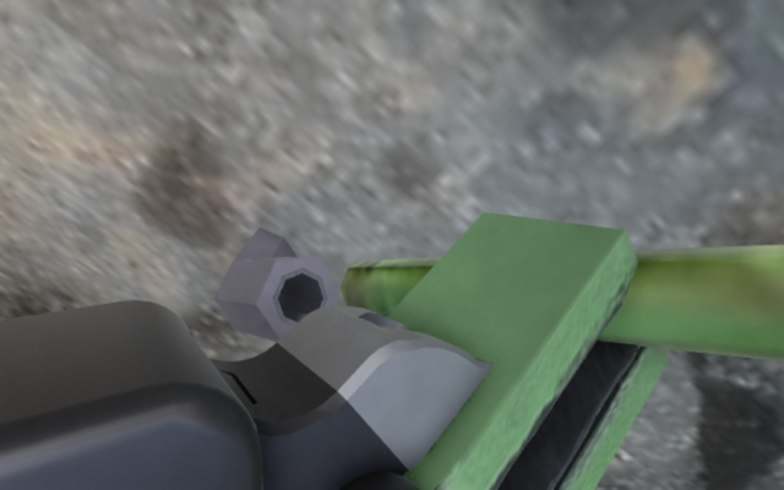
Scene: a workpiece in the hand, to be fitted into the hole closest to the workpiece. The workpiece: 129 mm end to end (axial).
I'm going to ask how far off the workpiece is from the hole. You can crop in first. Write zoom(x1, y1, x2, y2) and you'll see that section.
zoom(240, 160, 460, 380)
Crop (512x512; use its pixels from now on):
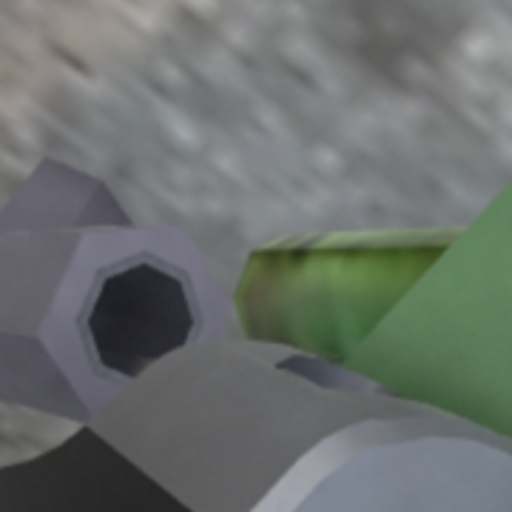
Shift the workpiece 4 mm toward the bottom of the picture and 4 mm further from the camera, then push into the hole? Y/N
No. Tilt the workpiece's tail end 4 deg nearer to the camera, pivoting on its leading end. Then make that move, and guide it straight in.
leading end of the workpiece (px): (275, 298)
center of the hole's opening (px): (142, 321)
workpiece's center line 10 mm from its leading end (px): (343, 300)
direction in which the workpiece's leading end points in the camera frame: [-0.69, 0.05, 0.72]
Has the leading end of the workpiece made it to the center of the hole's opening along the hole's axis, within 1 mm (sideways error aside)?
no
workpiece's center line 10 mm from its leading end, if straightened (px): (337, 301)
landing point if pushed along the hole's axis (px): (118, 289)
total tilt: 4 deg
